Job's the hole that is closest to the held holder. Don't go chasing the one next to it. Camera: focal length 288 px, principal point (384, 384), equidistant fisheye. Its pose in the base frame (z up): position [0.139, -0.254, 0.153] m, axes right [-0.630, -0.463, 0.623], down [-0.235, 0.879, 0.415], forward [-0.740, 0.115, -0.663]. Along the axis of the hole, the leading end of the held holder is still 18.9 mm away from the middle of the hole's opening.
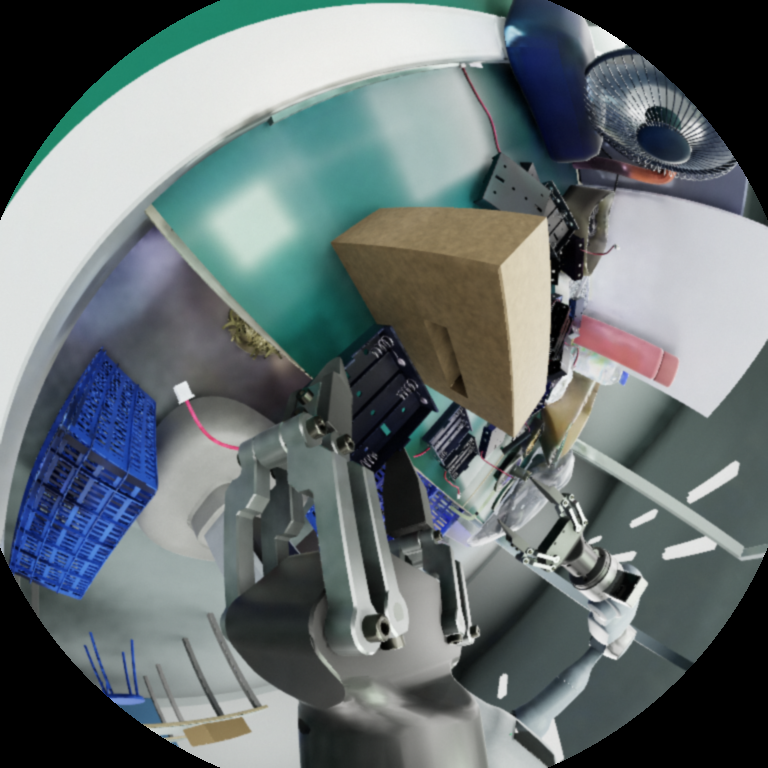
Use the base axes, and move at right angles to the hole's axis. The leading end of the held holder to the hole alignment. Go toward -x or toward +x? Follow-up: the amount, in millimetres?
-x, 8.3 mm
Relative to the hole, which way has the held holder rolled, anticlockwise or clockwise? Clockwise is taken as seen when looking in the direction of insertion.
anticlockwise
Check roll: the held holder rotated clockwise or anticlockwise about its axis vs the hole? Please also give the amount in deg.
anticlockwise, 13°
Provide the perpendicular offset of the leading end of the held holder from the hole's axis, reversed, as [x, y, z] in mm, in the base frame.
[-8.3, 3.7, 9.9]
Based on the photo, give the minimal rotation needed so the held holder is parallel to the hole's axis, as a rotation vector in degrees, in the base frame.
[-3, 2, 5]
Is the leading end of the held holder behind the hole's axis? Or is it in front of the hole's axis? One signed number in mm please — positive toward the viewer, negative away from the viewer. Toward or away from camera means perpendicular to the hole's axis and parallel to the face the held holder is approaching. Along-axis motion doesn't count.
1.0
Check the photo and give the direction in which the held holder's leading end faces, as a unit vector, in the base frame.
[-0.49, -0.87, -0.06]
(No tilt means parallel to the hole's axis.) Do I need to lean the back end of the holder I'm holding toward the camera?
No.
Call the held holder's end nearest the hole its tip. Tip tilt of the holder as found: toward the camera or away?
As found, the tip is tilted 6° away from the camera.
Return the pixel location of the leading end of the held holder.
(409, 369)
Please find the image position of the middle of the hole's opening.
(448, 362)
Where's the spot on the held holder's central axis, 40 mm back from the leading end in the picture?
(359, 421)
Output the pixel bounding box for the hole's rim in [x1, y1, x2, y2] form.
[422, 318, 468, 398]
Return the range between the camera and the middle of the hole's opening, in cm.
16.6 cm
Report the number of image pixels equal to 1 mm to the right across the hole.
1.7
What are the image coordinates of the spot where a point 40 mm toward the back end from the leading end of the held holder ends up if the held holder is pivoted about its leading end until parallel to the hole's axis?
(359, 422)
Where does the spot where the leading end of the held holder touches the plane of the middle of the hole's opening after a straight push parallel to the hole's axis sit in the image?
(431, 346)
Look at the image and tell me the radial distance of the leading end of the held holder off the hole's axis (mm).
13.4 mm
